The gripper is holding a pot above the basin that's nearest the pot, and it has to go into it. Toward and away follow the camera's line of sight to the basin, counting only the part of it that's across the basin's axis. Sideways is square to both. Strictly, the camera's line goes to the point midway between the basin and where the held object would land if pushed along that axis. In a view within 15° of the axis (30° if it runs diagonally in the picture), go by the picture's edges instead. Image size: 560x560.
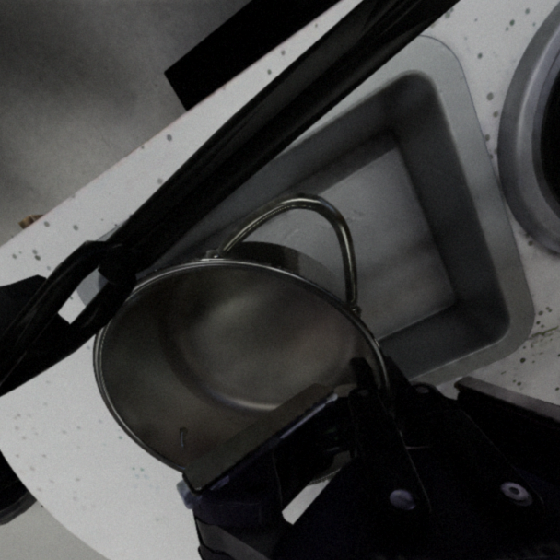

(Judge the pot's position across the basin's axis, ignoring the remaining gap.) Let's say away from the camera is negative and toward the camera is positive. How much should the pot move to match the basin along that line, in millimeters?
+22.3 mm
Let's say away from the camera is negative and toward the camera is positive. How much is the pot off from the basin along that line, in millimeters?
-22.3 mm
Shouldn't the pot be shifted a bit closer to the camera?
Yes
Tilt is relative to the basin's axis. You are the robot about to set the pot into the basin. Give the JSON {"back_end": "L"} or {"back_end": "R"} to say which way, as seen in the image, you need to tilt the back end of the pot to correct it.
{"back_end": "L"}
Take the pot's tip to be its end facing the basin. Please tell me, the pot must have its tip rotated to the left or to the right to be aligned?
To the right.
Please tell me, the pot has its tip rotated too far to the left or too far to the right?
Too far to the left.
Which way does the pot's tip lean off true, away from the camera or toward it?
Toward
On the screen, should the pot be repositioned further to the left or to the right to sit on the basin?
It should be repositioned further to the right.
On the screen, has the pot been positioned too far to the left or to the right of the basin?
It has been positioned too far to the left.
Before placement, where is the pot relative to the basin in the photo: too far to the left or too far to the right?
It's too far to the left.
